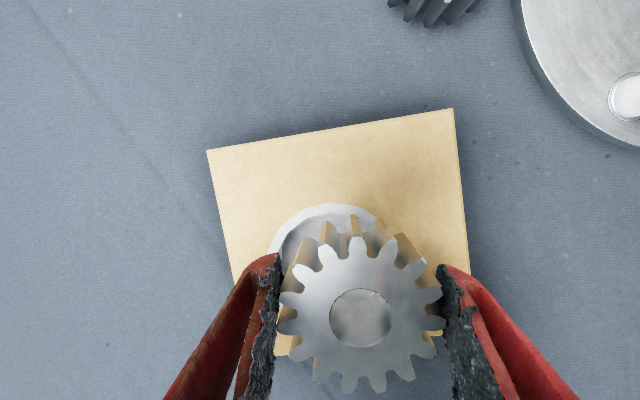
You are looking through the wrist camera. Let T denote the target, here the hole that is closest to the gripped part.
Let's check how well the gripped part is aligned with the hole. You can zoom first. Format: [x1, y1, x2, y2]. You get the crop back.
[190, 50, 500, 360]
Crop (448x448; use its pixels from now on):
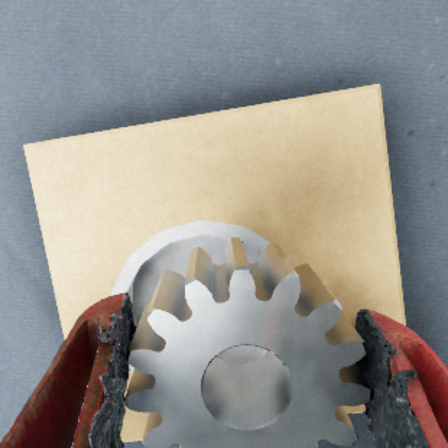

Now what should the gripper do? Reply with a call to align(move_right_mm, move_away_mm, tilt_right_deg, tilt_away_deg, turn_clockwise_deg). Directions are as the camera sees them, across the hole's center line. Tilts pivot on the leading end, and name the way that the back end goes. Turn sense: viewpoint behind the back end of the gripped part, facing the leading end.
align(-7.1, 3.5, 0, 0, 0)
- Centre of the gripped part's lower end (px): [238, 331]
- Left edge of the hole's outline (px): [122, 323]
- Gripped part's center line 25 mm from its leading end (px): [246, 387]
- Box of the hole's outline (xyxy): [123, 234, 293, 397]
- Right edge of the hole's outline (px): [294, 314]
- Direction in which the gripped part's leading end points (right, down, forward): [0.05, -0.15, 0.99]
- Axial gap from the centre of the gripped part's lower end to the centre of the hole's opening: 0.0185 m
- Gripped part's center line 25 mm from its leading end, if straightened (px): [246, 387]
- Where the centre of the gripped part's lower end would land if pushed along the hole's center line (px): [234, 304]
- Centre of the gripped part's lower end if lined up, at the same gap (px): [207, 348]
